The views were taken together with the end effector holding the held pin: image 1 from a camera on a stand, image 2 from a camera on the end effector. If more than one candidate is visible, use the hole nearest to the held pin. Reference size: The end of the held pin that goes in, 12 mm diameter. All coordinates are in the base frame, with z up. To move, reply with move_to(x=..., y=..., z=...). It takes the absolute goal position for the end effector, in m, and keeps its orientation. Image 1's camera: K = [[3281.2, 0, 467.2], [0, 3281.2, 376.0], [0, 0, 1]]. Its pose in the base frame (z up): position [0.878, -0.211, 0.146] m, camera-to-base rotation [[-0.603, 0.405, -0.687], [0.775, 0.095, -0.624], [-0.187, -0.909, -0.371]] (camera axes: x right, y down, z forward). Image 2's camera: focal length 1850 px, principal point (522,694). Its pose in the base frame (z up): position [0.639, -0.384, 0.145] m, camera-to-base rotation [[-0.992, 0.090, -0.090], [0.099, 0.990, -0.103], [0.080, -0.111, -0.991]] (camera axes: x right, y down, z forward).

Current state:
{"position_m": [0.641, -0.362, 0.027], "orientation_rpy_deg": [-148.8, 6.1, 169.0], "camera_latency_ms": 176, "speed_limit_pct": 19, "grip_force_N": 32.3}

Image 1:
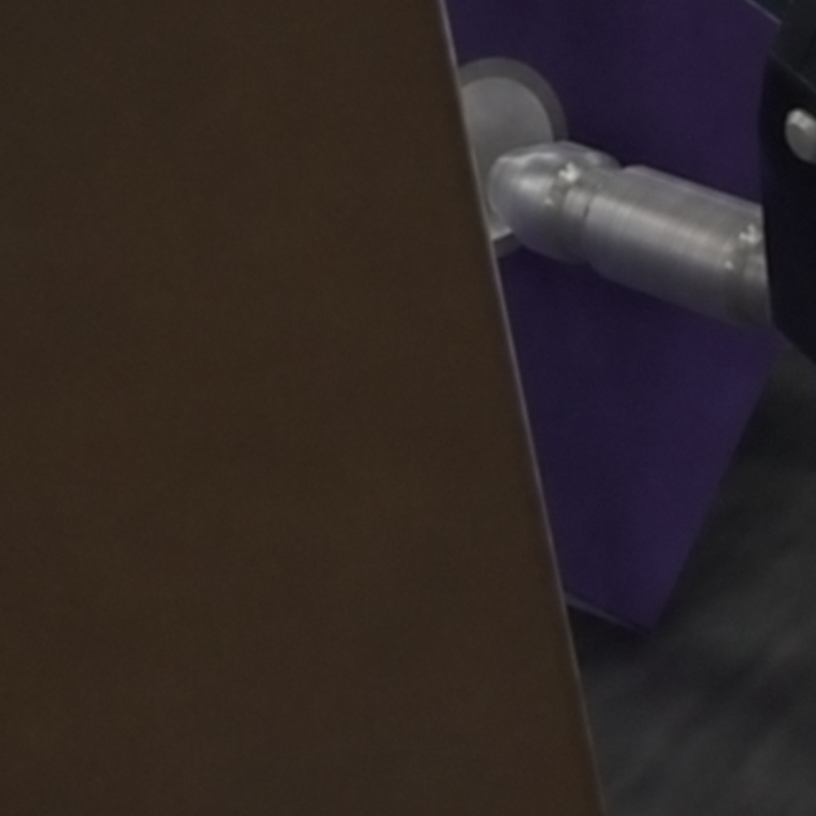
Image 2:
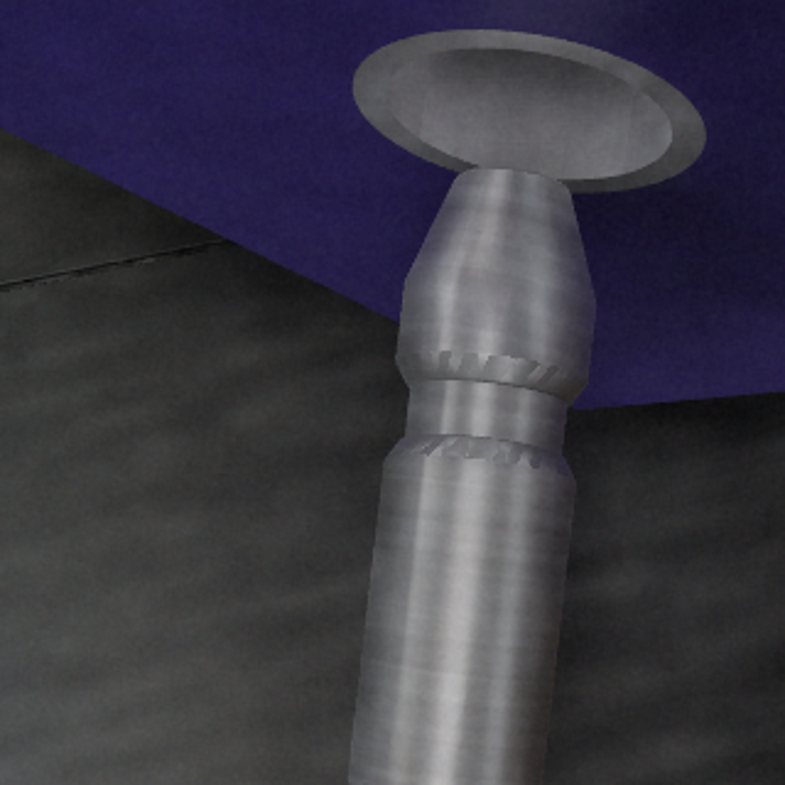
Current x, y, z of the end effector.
[0.641, -0.362, 0.027]
